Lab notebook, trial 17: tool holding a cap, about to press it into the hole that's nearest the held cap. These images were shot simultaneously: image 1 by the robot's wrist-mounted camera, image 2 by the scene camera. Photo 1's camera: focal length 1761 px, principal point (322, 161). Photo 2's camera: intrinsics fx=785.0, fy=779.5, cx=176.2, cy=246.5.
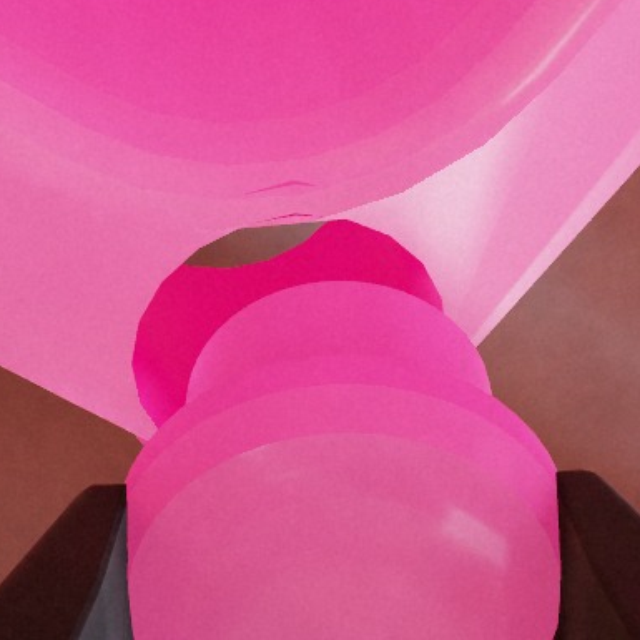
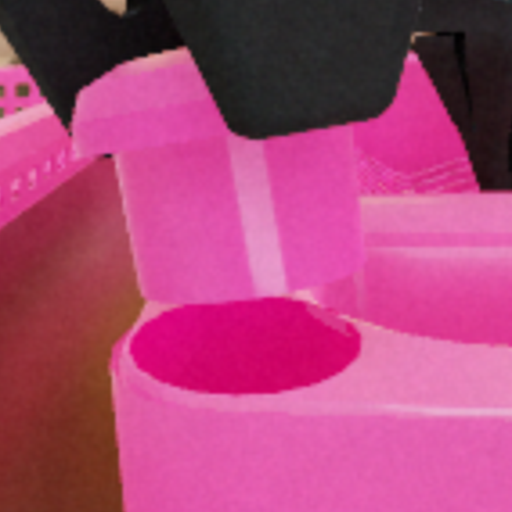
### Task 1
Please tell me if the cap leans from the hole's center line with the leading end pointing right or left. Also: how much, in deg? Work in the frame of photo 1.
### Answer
Right, 10.7 deg

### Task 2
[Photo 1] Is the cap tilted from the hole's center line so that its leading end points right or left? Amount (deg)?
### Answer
Right, 10.7 deg

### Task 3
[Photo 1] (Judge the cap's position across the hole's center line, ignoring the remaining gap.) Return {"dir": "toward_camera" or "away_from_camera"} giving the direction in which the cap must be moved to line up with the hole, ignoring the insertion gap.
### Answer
{"dir": "toward_camera"}

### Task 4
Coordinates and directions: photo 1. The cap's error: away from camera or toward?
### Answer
Away from the camera.
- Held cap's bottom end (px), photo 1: (338, 408)
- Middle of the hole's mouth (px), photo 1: (291, 349)
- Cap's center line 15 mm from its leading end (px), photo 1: (343, 550)
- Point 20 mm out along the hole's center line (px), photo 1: (346, 518)
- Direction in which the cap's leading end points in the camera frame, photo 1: [-0.01, -0.49, 0.87]
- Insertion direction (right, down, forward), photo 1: [-0.20, -0.47, 0.86]
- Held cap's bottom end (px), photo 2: (251, 274)
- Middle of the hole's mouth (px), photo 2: (244, 340)
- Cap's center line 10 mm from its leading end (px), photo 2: (236, 174)
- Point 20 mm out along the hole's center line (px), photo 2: (237, 149)
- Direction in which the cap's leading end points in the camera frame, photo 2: [0.16, 0.98, 0.14]
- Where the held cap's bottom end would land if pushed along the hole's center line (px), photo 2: (254, 347)
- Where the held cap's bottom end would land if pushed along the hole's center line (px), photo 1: (317, 347)

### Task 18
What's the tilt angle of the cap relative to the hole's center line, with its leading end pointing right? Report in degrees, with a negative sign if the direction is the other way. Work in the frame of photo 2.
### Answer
6.7

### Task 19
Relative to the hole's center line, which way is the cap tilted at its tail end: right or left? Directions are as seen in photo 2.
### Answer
Left

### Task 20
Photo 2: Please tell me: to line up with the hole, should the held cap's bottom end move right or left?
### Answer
Left
